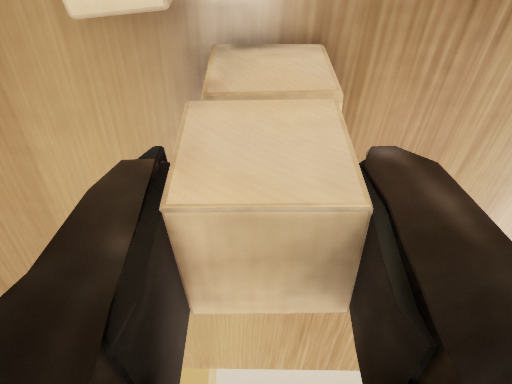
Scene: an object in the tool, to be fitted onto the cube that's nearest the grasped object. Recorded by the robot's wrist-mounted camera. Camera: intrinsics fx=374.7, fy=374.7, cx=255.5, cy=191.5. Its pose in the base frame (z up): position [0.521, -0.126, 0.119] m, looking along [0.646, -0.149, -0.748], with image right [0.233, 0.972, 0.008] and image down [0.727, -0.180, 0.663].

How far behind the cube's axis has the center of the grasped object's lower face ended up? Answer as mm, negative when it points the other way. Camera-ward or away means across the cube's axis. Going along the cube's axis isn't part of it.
-2.0
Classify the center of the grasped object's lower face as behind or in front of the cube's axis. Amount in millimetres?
2.0 mm in front
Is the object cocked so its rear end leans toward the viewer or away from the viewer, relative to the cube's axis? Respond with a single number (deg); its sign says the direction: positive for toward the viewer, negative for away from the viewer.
-1
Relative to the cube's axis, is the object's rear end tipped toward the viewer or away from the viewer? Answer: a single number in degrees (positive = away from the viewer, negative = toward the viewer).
1
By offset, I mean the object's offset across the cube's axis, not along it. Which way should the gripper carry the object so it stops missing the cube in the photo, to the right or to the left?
It should carry it to the right.
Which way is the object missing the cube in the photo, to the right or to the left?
It's missing it to the left.
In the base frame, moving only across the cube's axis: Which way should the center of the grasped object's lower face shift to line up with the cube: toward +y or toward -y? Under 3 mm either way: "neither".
neither
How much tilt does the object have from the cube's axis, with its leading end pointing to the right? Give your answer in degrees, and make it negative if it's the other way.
1
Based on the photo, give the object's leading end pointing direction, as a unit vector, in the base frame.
[-0.01, 0.02, -1.00]
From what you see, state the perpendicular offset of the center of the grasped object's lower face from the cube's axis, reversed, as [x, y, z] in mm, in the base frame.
[2.3, 1.6, 0.0]
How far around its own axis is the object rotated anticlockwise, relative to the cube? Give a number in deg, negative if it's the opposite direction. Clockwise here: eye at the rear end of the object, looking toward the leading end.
0
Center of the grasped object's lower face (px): (264, 158)
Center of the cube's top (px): (272, 150)
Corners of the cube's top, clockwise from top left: (198, 96), (347, 91), (332, 194), (213, 198)
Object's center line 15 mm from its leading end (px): (265, 205)
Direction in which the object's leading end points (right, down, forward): [0.01, -0.67, 0.74]
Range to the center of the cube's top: 9.0 cm
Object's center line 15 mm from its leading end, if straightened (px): (266, 204)
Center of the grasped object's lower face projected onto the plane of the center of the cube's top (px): (264, 144)
